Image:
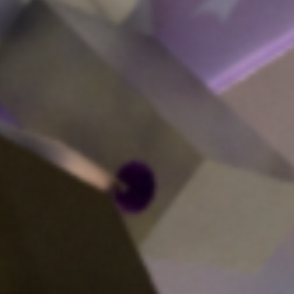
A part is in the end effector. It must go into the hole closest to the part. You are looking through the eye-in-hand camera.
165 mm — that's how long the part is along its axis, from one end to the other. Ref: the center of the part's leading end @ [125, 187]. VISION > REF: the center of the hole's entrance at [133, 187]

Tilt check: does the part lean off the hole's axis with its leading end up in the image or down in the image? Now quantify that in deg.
Down, 3°
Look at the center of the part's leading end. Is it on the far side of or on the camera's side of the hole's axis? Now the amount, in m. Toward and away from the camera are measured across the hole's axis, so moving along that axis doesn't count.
Camera's side, 0.0002 m
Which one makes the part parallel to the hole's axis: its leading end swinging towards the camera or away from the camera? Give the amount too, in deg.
Away, 1°
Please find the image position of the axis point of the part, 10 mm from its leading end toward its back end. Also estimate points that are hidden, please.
[93, 176]
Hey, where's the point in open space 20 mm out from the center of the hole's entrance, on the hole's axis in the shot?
[68, 172]
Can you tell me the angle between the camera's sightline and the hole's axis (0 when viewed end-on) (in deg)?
33°
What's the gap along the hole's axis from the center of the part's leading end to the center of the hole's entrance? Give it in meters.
0.0029 m
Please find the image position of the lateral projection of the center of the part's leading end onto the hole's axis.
[124, 185]
